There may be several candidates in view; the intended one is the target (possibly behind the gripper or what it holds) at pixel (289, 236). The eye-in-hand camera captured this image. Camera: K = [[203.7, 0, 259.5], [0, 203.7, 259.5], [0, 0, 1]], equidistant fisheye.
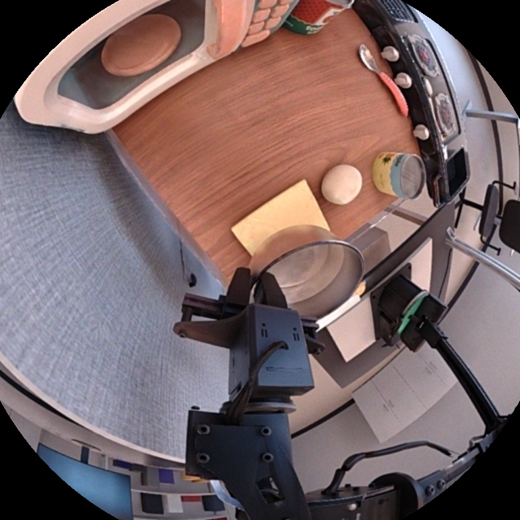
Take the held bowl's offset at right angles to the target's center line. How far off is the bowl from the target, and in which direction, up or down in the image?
10 mm down
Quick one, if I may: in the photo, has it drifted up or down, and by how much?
Down, 10 mm
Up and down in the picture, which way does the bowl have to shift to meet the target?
Up
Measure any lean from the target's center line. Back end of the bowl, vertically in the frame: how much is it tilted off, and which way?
14°, down
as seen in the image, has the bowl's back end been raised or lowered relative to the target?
it's been lowered.
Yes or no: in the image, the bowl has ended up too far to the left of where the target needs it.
Yes
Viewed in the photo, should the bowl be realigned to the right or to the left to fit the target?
Right
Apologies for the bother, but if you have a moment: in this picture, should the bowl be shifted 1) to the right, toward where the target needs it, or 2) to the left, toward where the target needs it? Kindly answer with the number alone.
1
